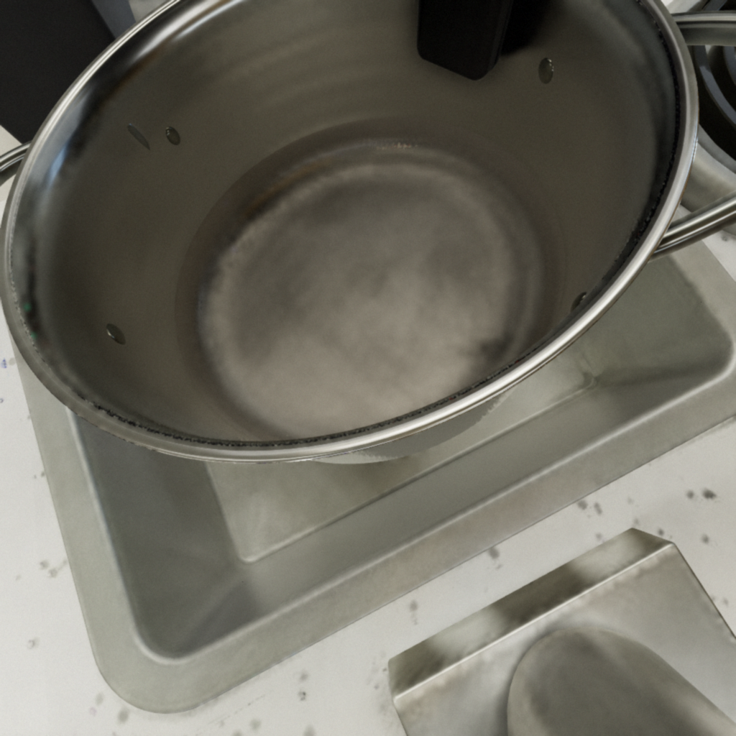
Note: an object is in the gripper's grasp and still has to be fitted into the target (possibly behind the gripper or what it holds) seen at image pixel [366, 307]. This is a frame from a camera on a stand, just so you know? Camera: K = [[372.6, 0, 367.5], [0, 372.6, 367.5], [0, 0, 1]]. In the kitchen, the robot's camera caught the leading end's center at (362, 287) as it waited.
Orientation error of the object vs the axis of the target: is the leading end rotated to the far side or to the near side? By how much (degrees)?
7° to the near side
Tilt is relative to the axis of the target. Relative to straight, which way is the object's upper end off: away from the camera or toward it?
Its upper end is off away from the camera.
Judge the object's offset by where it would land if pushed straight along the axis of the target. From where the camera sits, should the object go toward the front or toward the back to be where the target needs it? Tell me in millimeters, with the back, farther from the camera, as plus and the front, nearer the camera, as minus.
-1.1 mm
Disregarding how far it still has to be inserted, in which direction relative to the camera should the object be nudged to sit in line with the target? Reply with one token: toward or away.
toward
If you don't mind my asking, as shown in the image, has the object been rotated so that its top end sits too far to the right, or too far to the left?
Its top end sits 9° too far to the left.
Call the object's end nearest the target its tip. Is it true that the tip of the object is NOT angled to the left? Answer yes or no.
yes
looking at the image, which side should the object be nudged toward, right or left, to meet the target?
right
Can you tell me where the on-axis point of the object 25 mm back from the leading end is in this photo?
(343, 239)
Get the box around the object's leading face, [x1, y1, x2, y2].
[221, 169, 526, 442]
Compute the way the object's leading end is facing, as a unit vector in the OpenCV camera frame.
[0.19, 0.34, 0.92]
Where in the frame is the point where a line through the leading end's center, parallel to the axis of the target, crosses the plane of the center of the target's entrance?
(363, 304)
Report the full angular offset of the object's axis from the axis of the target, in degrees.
12
